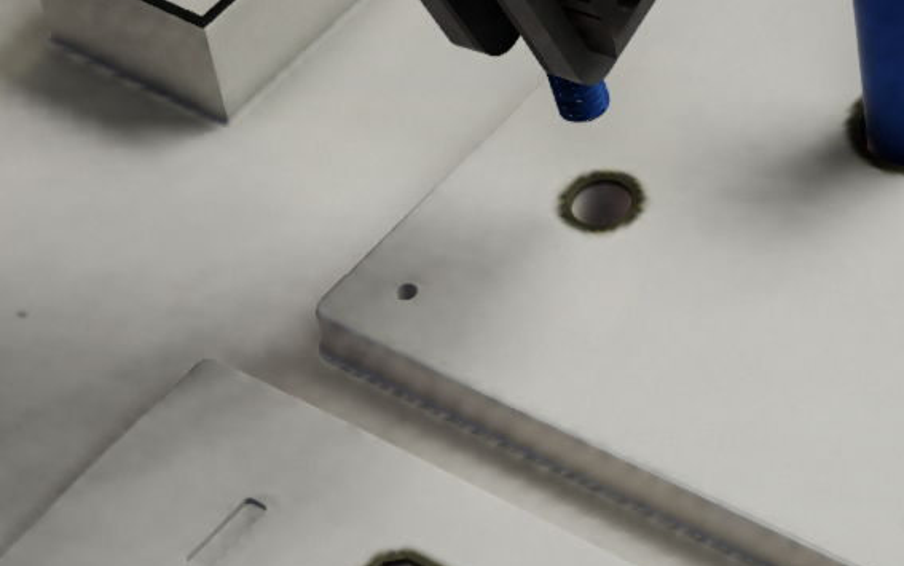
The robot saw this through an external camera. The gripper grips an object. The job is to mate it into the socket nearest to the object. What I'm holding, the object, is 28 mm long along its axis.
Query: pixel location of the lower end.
(585, 106)

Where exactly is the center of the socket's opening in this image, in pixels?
(601, 201)

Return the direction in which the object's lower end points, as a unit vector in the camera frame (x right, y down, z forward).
[0.23, 0.69, 0.68]

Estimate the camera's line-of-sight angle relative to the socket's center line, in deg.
46.4

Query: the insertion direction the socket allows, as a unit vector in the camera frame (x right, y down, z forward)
[0.13, 0.71, 0.69]

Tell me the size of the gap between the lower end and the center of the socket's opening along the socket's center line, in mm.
17.7

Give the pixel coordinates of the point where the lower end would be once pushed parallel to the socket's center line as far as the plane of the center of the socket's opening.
(599, 193)

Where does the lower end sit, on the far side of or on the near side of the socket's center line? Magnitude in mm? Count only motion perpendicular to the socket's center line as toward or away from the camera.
1.7 mm to the far side
